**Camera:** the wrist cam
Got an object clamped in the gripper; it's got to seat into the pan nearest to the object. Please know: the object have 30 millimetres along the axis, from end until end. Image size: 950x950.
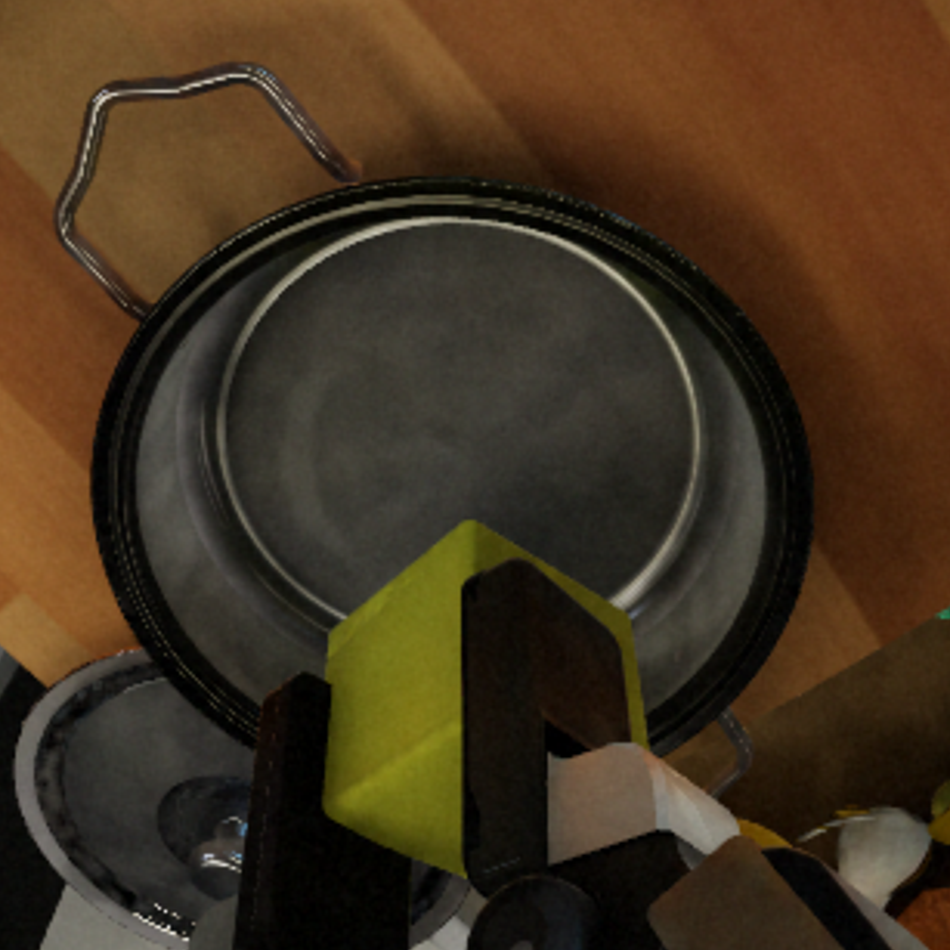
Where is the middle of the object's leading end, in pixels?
[479, 620]

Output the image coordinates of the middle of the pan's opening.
[446, 548]

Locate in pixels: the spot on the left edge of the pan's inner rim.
[103, 517]

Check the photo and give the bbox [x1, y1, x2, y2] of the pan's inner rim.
[102, 195, 801, 802]

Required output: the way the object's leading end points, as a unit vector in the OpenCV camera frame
[0.04, -0.71, 0.70]

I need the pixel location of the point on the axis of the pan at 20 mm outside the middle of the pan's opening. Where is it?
[435, 636]

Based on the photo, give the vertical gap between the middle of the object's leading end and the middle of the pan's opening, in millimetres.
7.5 mm

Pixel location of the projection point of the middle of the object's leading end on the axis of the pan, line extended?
[442, 579]

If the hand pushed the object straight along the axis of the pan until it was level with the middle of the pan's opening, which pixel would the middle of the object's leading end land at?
[481, 589]

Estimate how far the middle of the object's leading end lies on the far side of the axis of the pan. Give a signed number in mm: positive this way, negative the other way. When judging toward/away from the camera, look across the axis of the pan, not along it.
6.1

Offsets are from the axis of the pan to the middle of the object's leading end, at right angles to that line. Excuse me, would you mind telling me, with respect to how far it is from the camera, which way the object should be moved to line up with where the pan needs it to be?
Nearer the camera

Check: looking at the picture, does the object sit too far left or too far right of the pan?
Too far right

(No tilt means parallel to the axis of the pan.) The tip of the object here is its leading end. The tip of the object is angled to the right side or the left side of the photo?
It is angled to the left side.

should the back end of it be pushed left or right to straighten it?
left

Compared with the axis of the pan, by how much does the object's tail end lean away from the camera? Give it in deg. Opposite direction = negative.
15
